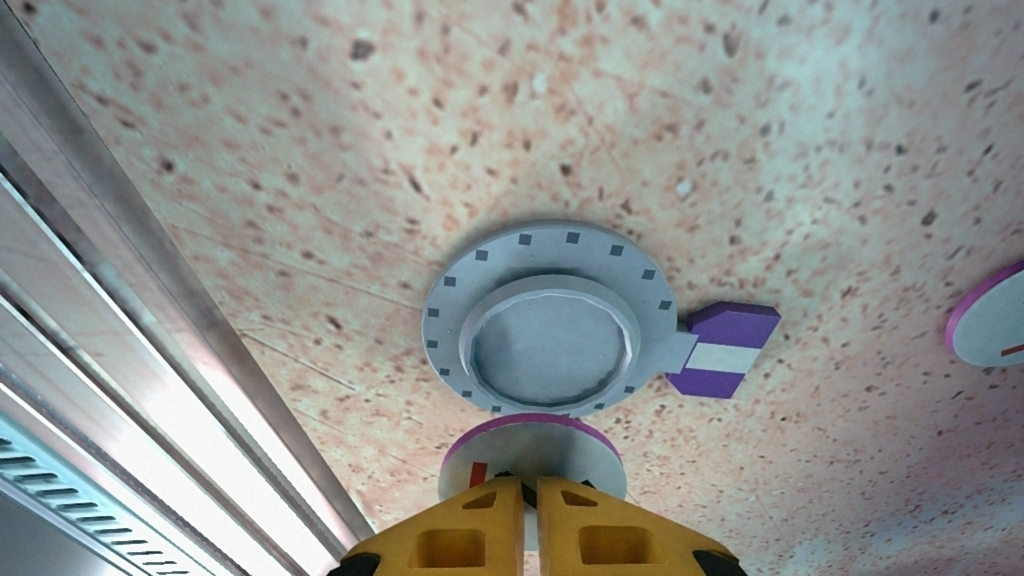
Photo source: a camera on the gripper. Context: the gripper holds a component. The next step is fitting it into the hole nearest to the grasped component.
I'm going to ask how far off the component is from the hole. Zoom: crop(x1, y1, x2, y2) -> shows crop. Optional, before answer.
crop(260, 146, 690, 576)
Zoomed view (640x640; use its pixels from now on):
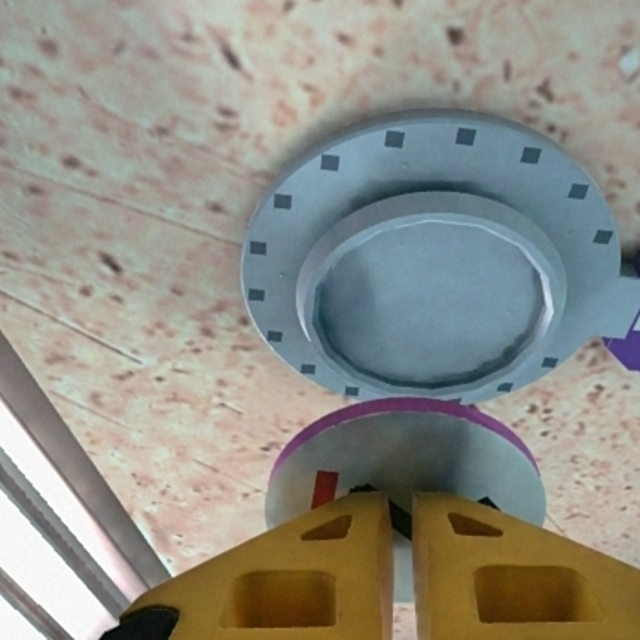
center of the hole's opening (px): (431, 317)
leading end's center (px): (404, 498)
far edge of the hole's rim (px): (435, 394)
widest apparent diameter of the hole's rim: 234 px
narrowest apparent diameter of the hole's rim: 168 px
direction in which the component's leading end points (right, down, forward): [0.00, -0.45, 0.89]
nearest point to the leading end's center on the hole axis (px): (447, 471)
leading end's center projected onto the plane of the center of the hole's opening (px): (398, 343)
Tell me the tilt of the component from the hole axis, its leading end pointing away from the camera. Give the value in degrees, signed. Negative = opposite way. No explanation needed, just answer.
8
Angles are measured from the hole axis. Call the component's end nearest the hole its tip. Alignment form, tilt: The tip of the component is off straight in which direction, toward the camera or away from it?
The tip is off straight by 8° away from the camera.
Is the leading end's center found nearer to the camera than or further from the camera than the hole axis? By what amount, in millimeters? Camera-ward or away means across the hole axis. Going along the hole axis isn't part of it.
6.1 mm further
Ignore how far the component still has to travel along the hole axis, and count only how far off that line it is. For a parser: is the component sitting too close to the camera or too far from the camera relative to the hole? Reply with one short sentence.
It is too far from the camera.
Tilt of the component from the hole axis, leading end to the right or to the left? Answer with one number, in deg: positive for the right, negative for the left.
-1
